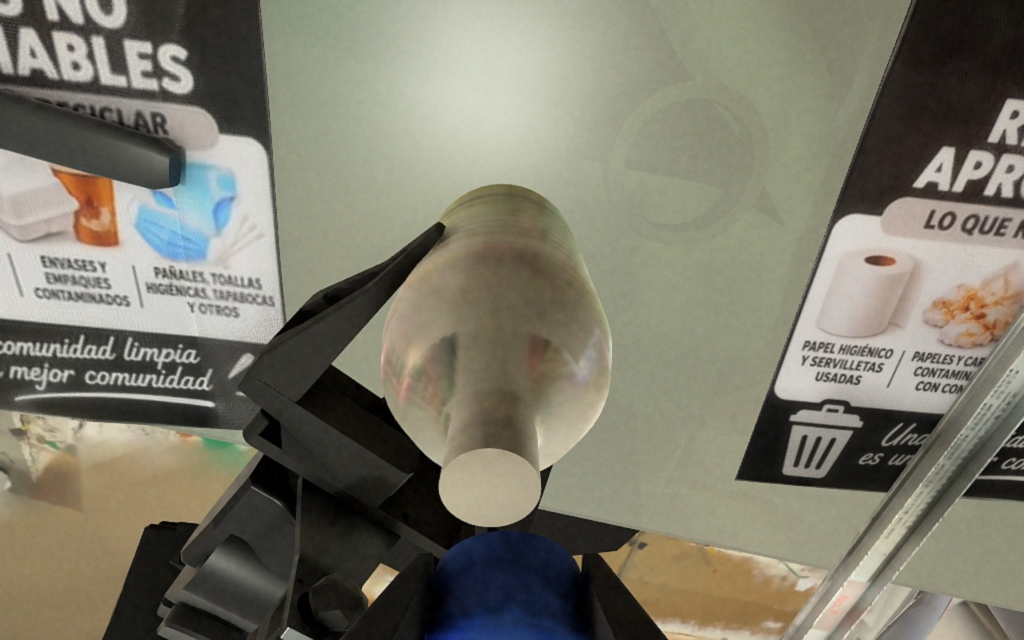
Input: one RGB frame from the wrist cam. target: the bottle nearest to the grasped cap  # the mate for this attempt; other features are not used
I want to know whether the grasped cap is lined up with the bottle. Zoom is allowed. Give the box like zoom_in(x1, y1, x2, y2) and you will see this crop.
zoom_in(380, 370, 650, 640)
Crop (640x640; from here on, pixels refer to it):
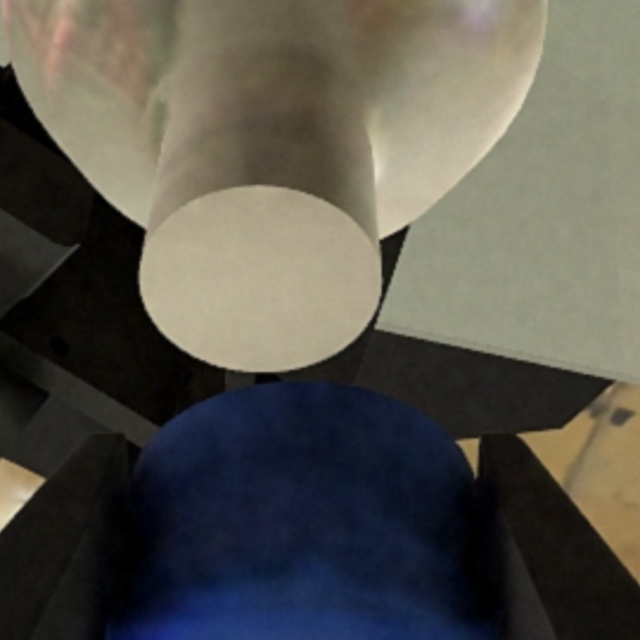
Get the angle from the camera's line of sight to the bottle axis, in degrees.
43
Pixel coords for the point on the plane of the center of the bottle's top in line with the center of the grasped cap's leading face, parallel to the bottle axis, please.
(305, 284)
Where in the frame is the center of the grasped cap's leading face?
(303, 502)
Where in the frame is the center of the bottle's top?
(260, 283)
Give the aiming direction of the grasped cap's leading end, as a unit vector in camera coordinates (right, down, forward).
[0.00, -0.45, 0.89]
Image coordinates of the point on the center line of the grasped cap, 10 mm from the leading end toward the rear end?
(302, 625)
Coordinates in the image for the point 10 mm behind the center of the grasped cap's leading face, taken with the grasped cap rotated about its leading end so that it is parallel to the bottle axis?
(302, 622)
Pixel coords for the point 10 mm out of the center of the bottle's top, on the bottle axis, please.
(256, 361)
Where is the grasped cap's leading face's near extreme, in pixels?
(309, 379)
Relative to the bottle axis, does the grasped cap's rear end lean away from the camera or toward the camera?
Away
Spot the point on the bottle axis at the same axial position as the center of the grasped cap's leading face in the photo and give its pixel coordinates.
(248, 501)
